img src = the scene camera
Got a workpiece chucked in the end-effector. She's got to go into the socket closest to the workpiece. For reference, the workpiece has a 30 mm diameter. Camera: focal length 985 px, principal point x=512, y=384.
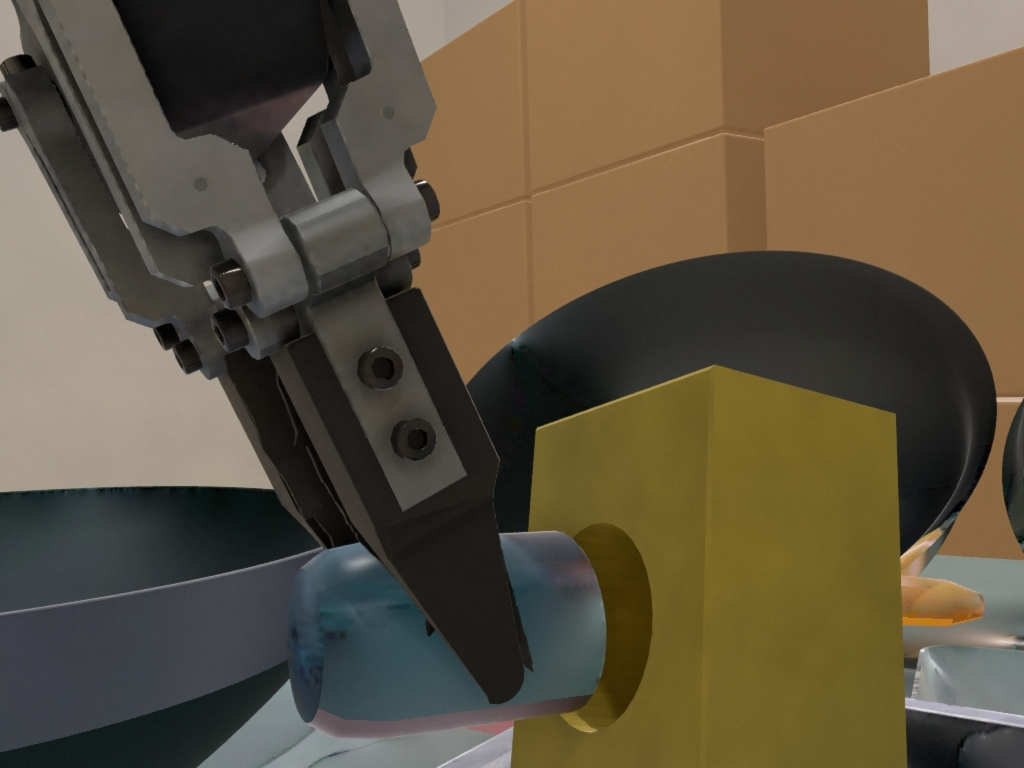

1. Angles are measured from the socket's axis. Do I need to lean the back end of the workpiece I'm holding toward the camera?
Yes.
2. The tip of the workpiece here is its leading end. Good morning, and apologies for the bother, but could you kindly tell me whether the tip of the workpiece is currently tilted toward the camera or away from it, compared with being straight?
Toward
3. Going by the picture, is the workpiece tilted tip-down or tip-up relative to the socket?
tip-up
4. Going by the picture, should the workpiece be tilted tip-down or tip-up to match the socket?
tip-down
